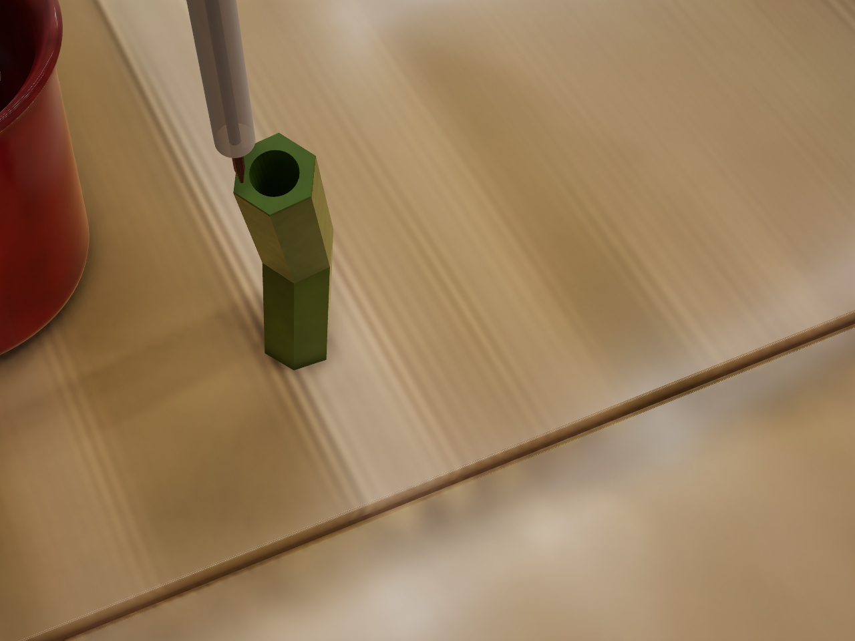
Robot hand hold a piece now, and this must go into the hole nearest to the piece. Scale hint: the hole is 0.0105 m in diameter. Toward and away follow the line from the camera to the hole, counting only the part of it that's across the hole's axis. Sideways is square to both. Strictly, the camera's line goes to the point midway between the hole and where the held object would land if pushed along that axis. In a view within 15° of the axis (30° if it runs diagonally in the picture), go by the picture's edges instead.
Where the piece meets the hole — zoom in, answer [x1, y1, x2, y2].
[140, 60, 340, 260]
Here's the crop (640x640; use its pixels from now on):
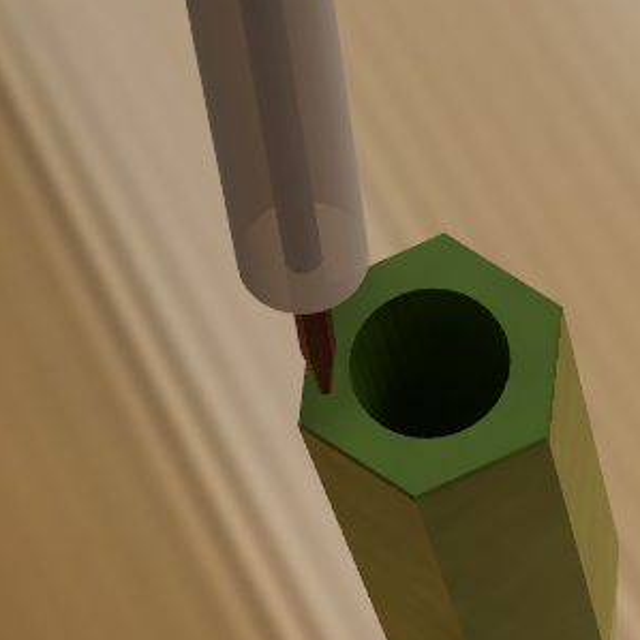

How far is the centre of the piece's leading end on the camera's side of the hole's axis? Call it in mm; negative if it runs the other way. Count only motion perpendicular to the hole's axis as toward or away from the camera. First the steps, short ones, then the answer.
Leading end at (325, 389), hole at (429, 363)
Gap along the axis ≈ 2.6 mm
Pushed straight in, it lands at (331, 405)
Its miss has a component of 8.3 px closer to the camera
Scale that way ≈ 14.22 px/mm
Offset = 8.3 / 14.22 = 0.6 mm
So: 0.6

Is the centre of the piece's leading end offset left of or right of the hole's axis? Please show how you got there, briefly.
Leading end at (325, 389), hole at (429, 363)
Gap along the axis ≈ 2.6 mm
Pushed straight in, it lands at (331, 405)
Its miss has a component of 106.9 px left
Scale that way ≈ 15.48 px/mm
Offset = 106.9 / 15.48 = 6.9 mm
So: Left

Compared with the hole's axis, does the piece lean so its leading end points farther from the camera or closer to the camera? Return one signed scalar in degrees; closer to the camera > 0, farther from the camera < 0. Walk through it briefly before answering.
Leading end at (325, 389)
30 mm back along its center line: (281, 128)
If it were straight, that would be at (245, 186)
The difference has a component of 46.0 px farther from the camera
At about 15.78 px/mm, that's 46.0 / 15.78 = 2.9 mm
Its rear end leans asin(2.9 / 30) = 6° that way, so its leading end points closer to the camera
So: 6

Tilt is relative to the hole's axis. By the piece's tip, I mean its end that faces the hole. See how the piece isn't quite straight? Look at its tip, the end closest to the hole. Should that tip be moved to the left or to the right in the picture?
Right

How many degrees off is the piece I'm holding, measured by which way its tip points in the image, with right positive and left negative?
-6°
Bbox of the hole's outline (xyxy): [348, 288, 510, 438]
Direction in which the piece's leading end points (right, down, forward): [-0.05, 0.40, 0.91]
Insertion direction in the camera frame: [0.01, 0.28, 0.96]
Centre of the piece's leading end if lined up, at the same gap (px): (424, 346)
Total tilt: 8°
